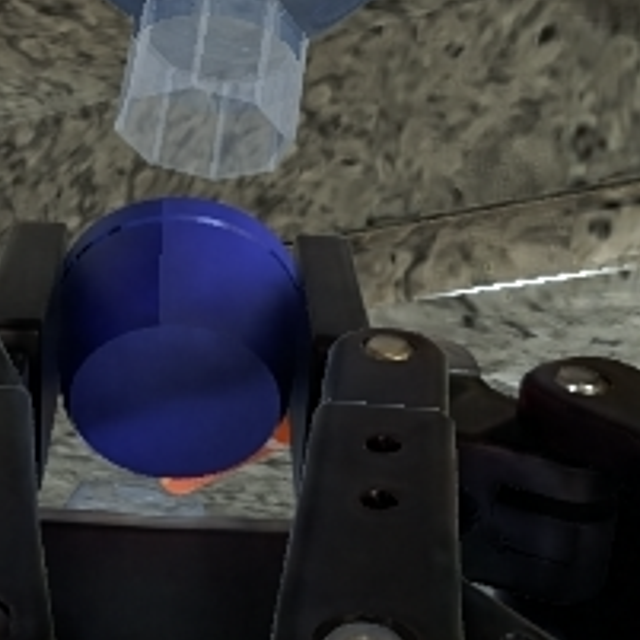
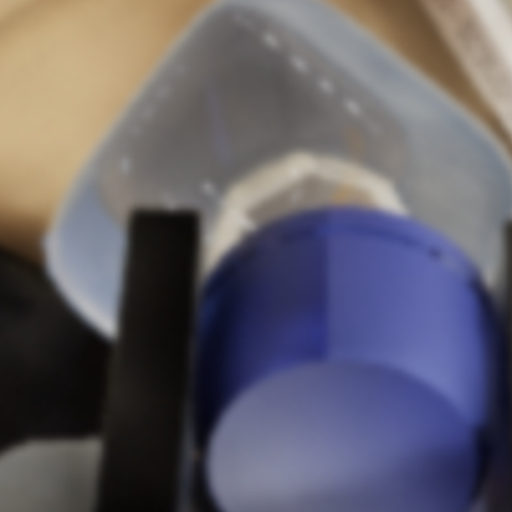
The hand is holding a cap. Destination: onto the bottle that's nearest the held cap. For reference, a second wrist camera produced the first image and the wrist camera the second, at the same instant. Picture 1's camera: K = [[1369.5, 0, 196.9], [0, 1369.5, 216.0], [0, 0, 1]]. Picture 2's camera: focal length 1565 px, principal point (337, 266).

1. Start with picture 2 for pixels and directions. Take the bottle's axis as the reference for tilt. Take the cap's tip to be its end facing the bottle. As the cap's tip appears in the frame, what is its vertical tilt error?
Tip tilted up
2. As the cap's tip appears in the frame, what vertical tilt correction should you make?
Tip tilted down
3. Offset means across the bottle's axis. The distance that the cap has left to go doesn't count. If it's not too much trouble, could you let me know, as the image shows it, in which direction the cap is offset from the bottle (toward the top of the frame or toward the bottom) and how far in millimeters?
Toward the bottom of the frame, 3 mm
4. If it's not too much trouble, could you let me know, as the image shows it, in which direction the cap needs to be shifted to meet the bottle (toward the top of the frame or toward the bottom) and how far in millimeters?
Toward the top of the frame, 3 mm
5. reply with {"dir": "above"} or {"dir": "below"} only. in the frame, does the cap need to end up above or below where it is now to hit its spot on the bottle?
{"dir": "above"}
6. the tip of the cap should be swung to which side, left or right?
left
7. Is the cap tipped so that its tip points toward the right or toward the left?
Its tip points toward the right.
